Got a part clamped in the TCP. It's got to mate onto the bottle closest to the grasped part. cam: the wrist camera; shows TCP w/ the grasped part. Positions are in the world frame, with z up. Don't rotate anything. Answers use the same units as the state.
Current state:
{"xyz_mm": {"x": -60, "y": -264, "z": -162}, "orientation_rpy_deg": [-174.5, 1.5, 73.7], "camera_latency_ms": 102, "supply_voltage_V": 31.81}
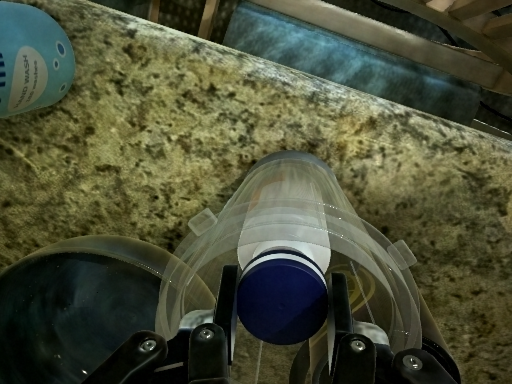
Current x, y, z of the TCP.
{"x": -60, "y": -264, "z": -162}
